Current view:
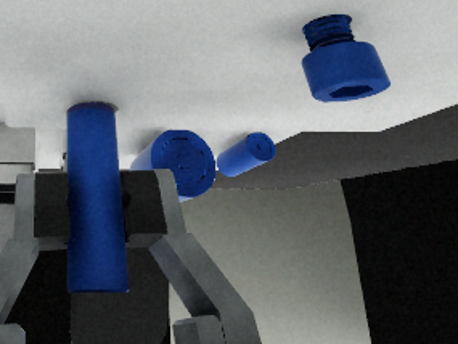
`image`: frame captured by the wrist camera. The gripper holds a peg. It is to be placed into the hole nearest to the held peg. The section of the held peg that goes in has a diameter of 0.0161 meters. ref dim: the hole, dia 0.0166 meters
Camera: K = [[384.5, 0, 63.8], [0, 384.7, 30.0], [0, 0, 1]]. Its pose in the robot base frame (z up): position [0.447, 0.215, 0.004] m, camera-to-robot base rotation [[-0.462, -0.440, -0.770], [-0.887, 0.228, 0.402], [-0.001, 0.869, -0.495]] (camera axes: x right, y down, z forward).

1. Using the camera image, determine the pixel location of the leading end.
(90,111)

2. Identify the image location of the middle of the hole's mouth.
(93,110)

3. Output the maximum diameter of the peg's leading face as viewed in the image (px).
48 px

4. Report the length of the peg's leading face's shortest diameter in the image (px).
19 px

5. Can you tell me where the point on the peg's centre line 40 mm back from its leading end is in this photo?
(97,248)

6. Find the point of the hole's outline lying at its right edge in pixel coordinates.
(118,109)

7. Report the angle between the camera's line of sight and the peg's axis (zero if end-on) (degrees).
67°

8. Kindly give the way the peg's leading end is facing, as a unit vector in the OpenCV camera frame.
[-0.01, -0.82, 0.57]

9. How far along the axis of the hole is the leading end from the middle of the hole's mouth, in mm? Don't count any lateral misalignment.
1.6 mm

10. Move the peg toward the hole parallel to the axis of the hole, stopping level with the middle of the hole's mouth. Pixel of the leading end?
(90,106)

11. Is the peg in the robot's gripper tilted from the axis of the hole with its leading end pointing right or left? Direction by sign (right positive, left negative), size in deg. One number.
-1

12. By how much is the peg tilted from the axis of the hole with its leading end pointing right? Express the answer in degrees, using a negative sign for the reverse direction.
-1

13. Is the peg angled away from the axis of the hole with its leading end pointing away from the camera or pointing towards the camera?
away

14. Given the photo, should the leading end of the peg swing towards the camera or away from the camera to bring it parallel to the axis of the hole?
towards

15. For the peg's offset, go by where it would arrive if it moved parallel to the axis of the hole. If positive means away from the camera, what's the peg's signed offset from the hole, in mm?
-3.6 mm

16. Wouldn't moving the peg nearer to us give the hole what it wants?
No

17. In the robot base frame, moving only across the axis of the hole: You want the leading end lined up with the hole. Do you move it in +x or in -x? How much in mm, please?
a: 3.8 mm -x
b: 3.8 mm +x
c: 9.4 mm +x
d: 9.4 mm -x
a

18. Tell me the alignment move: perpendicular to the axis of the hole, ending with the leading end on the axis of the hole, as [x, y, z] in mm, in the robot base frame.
[-3.8, 0.4, 0.0]

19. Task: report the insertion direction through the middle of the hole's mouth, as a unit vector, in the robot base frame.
[0.00, 0.00, -1.00]

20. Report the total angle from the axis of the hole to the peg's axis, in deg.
5°
